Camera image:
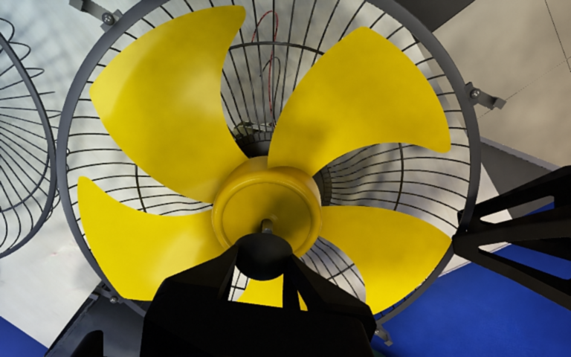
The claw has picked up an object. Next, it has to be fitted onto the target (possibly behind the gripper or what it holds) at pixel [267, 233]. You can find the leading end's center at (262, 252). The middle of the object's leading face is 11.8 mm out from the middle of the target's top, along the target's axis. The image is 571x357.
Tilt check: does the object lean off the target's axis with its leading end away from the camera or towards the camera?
towards
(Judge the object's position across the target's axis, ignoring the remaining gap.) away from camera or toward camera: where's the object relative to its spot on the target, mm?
away from camera, 6 mm
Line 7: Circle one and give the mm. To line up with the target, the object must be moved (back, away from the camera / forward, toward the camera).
Forward, toward the camera, 6 mm
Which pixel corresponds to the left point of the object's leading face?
(232, 249)
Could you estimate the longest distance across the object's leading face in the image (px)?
60
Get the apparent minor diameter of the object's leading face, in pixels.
36
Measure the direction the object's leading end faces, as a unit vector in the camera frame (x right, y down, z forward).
[0.03, -0.64, 0.77]
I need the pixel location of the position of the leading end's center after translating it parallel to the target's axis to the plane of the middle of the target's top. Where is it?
(264, 240)
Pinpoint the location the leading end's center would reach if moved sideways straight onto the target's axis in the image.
(266, 244)
